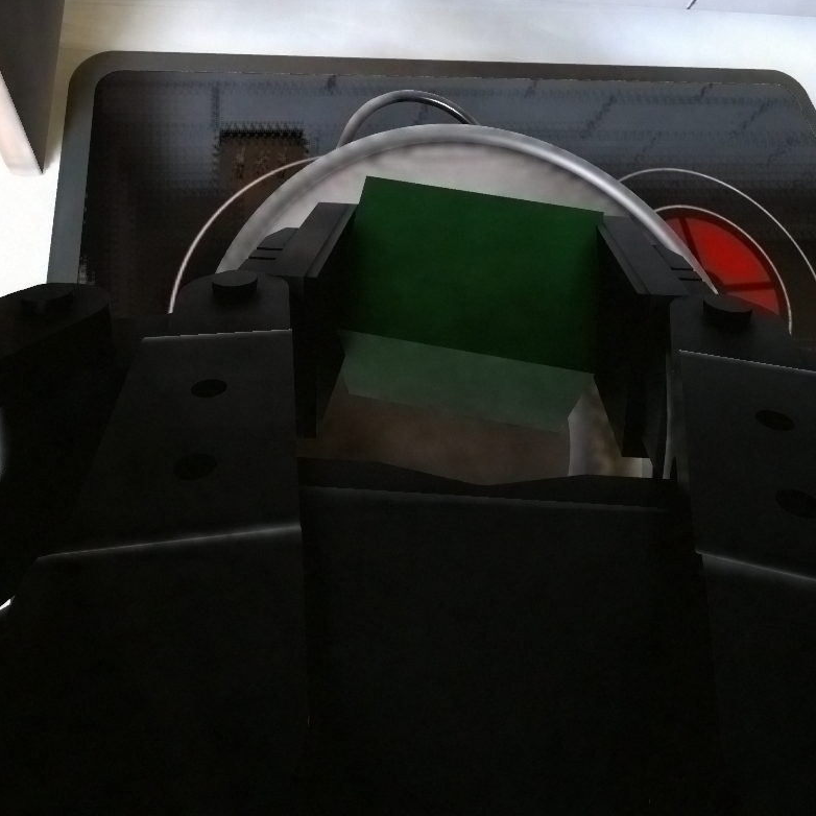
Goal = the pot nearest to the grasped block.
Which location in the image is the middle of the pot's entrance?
[497, 371]
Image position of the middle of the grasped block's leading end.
[463, 344]
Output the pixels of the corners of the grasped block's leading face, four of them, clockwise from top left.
[380, 266], [569, 298], [558, 432], [349, 393]
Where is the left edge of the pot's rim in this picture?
[205, 351]
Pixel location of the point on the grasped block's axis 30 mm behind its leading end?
[469, 281]
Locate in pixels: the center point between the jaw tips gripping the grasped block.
[470, 276]
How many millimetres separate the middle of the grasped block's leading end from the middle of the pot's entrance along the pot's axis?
10 mm
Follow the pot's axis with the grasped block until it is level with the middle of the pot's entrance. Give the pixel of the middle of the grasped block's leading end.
[449, 358]
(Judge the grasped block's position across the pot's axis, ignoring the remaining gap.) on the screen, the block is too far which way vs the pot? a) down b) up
b
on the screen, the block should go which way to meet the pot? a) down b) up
a
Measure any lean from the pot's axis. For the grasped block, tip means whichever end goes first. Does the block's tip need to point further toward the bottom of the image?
No
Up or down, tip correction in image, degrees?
Up 2°
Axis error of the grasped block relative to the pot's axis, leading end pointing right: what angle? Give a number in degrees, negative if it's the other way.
15
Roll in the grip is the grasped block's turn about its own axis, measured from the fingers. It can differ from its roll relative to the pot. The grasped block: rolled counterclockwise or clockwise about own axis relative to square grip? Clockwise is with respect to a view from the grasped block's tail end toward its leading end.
clockwise
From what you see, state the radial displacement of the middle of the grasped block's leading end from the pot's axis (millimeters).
10 mm
